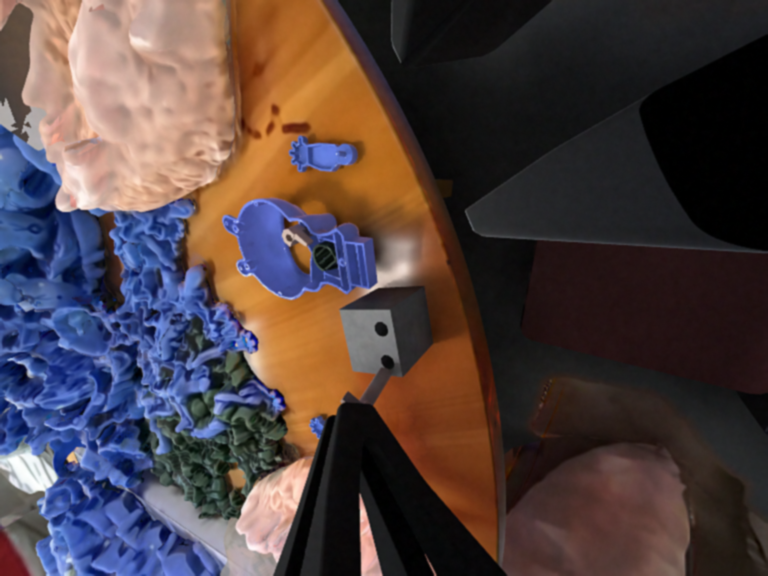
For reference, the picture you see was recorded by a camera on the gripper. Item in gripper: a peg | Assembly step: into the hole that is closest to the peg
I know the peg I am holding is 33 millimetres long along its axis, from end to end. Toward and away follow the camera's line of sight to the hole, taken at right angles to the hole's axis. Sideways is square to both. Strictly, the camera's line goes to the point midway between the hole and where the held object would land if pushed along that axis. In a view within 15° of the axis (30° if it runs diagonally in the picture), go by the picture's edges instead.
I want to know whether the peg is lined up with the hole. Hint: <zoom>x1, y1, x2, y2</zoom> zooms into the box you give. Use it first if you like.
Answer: <zoom>340, 330, 440, 430</zoom>
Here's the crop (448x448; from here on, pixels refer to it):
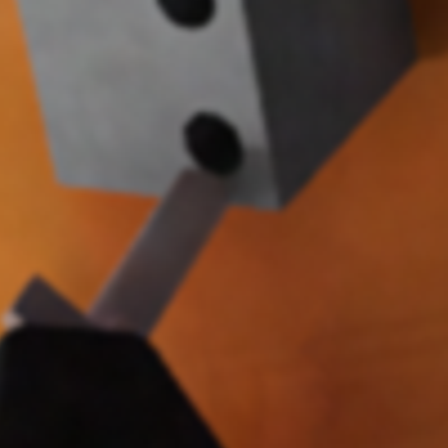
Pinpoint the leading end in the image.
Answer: [201, 192]
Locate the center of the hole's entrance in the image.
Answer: [213, 143]
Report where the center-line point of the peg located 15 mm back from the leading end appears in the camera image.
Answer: [143, 283]
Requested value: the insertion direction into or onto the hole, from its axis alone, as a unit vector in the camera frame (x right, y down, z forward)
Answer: [0.50, -0.28, 0.82]
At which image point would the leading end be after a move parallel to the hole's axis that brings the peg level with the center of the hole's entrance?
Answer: [217, 176]
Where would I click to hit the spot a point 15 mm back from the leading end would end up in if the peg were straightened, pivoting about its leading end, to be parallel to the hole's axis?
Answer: [125, 267]
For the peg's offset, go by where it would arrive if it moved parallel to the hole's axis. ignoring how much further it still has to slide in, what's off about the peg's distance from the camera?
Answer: it's too far
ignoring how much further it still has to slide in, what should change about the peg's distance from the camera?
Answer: make it closer
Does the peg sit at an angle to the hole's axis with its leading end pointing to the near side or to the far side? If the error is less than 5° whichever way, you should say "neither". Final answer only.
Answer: neither
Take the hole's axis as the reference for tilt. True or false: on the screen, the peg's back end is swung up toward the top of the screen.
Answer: False
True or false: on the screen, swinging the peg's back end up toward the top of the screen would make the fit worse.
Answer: False
